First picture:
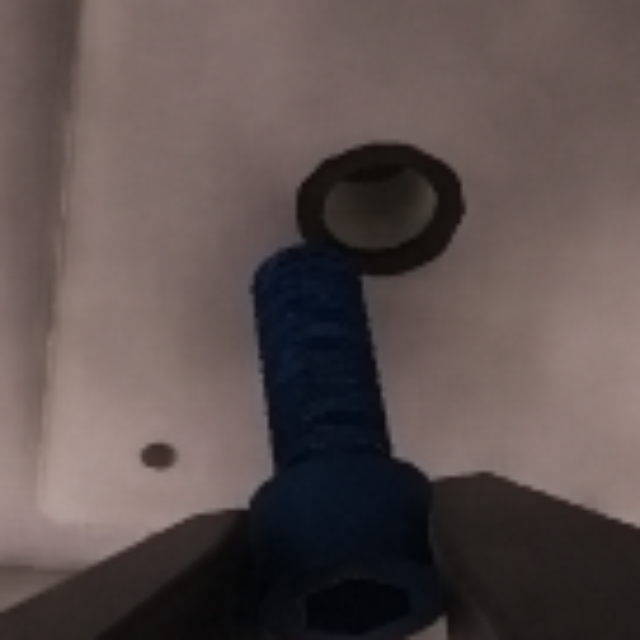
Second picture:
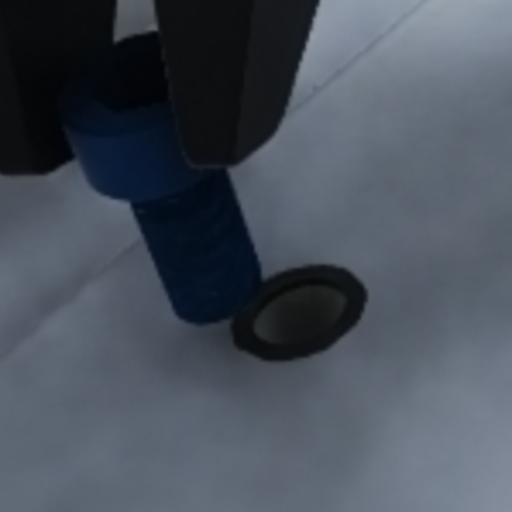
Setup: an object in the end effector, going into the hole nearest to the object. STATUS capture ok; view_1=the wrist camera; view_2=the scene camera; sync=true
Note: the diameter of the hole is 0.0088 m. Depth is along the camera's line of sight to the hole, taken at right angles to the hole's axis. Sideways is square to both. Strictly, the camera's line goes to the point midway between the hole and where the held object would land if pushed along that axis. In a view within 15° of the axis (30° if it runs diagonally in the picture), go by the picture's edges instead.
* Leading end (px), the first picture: (305, 280)
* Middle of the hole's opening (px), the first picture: (380, 211)
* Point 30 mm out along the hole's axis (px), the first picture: (432, 500)
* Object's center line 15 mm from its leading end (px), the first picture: (330, 442)
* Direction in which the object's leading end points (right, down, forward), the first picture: [-0.08, -0.79, 0.61]
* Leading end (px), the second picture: (219, 290)
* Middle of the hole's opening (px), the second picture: (299, 310)
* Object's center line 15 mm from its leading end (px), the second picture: (178, 184)
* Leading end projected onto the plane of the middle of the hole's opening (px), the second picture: (227, 325)
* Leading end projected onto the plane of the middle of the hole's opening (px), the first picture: (301, 246)
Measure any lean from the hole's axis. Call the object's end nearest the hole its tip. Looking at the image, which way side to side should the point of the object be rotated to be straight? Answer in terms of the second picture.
Left
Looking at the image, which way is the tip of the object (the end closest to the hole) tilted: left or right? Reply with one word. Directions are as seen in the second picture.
right
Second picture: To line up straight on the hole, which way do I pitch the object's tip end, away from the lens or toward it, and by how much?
Toward the lens, 10°
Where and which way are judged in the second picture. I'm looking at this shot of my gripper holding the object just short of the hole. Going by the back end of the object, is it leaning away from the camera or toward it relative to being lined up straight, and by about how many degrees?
Toward the camera, 10°
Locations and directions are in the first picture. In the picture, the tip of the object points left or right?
left
